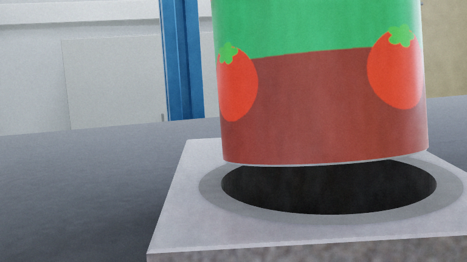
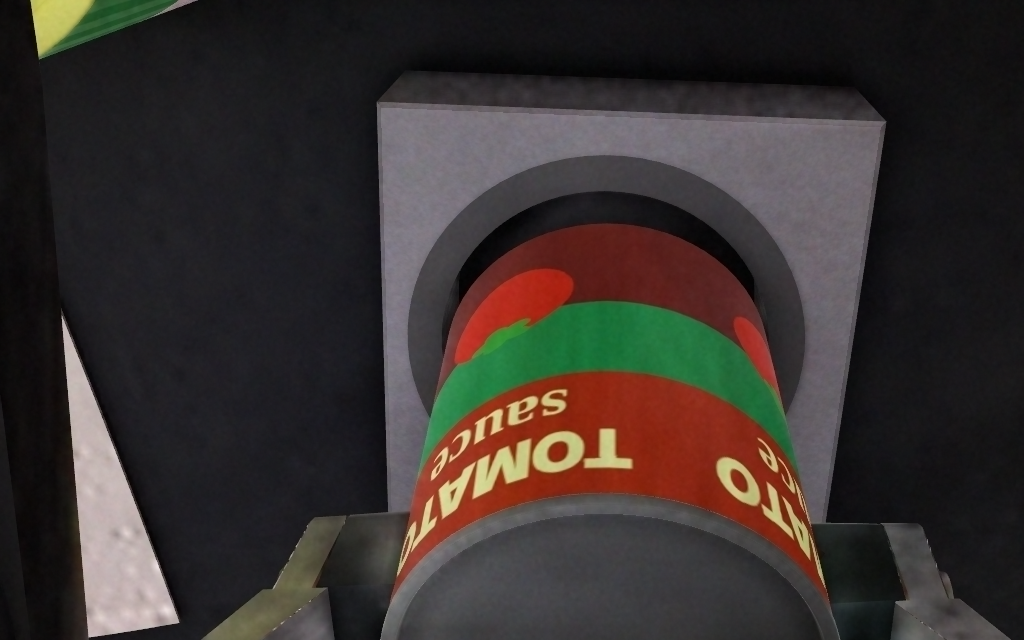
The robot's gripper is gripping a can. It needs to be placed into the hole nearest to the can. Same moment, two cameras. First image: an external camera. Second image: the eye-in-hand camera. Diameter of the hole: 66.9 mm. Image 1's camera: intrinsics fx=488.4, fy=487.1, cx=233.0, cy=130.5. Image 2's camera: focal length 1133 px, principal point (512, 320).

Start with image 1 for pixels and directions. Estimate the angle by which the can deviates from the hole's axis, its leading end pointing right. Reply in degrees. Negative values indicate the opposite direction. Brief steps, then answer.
Leading end at (322, 152)
30 mm back along its center line: (315, 58)
If it were straight, that would be at (320, 58)
The difference has a component of 4.8 px left
At about 3.26 px/mm, that's 4.8 / 3.26 = 1.5 mm
Its rear end leans asin(1.5 / 30) = 3° that way, so its leading end points right
Answer: 3
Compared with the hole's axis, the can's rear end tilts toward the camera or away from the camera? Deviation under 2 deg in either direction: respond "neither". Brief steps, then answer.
If it were straight, the can would be seen about 77° from end-on
It's seen about 84° from end-on
Its rear end leans 84 - 77 = 7° away from the camera, so its leading end points toward the camera
Answer: away
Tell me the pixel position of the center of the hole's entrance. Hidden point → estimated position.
(324, 178)
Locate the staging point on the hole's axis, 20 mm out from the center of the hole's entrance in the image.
(323, 116)
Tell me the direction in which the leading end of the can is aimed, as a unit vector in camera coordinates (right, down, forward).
[0.08, 1.00, 0.05]
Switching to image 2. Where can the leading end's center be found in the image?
(605, 366)
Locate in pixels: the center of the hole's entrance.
(603, 348)
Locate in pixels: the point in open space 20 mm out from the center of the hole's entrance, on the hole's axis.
(601, 392)
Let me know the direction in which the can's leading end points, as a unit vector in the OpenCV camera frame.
[0.07, -0.51, 0.86]
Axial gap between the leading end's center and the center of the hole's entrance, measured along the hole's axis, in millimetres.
8.4 mm
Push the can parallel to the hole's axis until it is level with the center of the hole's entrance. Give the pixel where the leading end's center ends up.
(605, 348)
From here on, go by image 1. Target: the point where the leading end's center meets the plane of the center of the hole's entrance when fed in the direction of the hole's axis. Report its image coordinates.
(322, 178)
